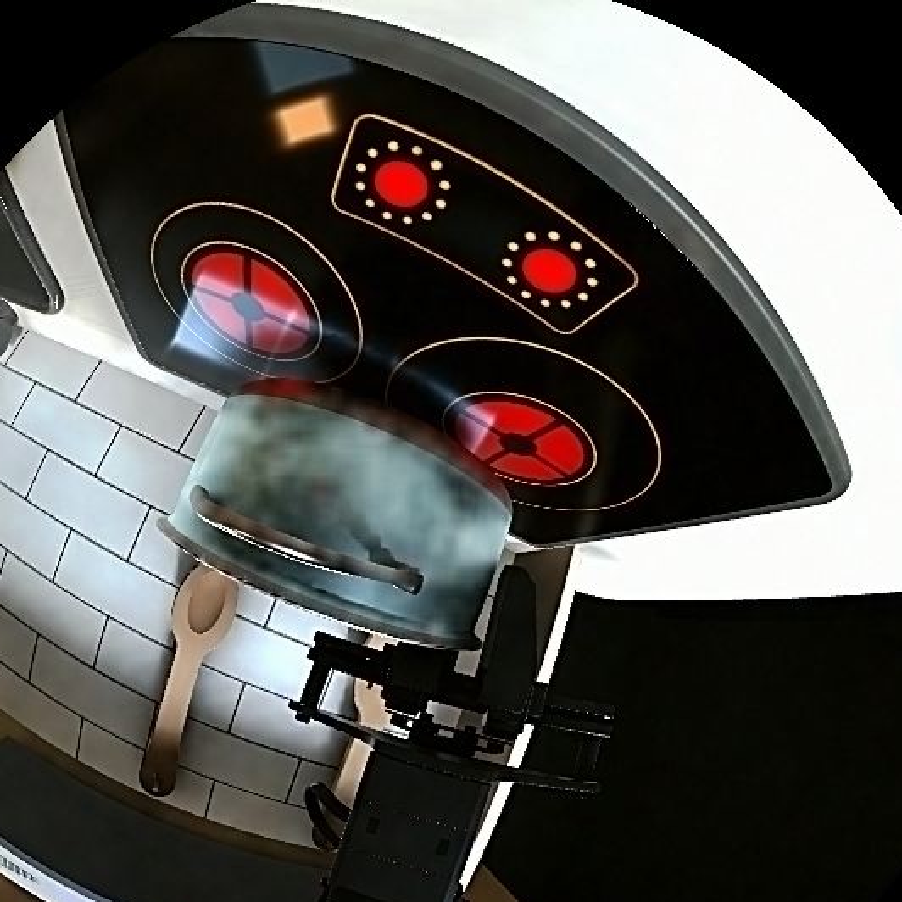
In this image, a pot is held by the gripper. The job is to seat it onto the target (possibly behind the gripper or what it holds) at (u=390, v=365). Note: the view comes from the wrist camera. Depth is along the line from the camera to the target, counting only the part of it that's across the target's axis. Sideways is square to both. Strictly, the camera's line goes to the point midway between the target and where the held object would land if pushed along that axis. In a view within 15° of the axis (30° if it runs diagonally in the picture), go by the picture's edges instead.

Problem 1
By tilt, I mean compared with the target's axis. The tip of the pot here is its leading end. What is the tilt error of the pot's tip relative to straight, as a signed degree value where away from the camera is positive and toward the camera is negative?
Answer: -9°
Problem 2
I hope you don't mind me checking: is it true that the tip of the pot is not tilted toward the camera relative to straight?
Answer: No
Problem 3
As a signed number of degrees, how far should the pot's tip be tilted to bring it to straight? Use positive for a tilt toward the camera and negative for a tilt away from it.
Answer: -9°
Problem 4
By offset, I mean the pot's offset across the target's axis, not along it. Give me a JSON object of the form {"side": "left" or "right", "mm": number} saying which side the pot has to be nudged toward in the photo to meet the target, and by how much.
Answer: {"side": "left", "mm": 8.0}
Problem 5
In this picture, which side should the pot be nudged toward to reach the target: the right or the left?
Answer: It should be nudged toward the left.
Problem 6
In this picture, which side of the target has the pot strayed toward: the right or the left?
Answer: It has strayed toward the right.
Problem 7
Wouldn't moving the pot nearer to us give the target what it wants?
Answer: Yes
